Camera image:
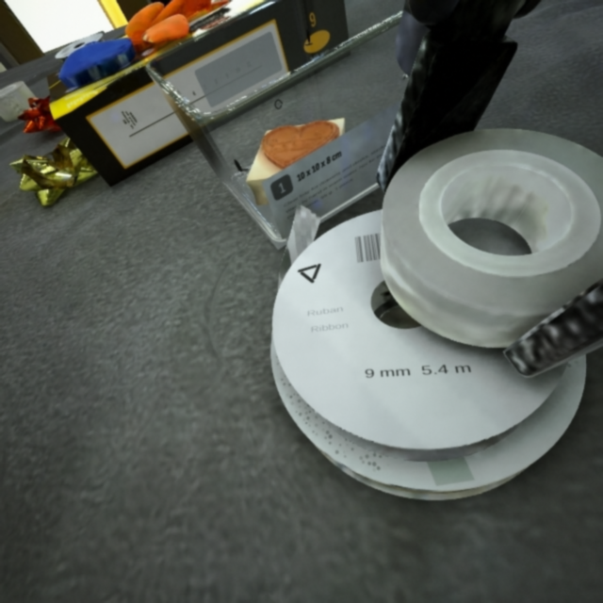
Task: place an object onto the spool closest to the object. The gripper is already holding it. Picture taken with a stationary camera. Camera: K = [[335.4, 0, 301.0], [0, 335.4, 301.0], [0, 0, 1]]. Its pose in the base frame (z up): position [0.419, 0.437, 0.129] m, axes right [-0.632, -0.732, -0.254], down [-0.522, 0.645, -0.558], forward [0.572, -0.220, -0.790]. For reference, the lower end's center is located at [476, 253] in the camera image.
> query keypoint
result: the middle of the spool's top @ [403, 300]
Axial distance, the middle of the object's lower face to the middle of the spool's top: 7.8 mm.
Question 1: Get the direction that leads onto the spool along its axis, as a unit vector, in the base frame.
[0.00, 0.00, -1.00]

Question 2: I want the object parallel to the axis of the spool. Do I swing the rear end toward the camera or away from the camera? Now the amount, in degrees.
away, 7 degrees

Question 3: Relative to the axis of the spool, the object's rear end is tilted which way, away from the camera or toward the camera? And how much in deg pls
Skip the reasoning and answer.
toward, 7 degrees

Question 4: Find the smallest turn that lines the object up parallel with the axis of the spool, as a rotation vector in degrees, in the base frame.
[2, 9, 0]

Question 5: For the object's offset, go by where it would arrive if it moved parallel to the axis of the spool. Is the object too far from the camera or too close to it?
Too far from the camera, by 12.7 mm.

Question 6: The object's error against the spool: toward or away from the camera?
Away

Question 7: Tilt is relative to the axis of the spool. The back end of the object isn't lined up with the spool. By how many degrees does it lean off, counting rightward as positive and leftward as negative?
+6°

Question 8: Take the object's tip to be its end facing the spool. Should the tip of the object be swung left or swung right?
It should be swung right.

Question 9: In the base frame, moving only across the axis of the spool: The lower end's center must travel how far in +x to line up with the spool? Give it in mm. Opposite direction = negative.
8.5

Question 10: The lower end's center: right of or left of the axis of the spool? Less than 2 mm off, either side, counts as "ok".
right
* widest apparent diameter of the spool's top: 303 px
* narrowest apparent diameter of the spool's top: 242 px
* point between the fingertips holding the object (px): [461, 261]
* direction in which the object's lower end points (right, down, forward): [0.18, 0.45, 0.88]
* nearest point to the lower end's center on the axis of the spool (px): [403, 284]
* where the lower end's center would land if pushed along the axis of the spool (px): [472, 271]
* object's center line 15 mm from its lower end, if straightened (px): [486, 211]
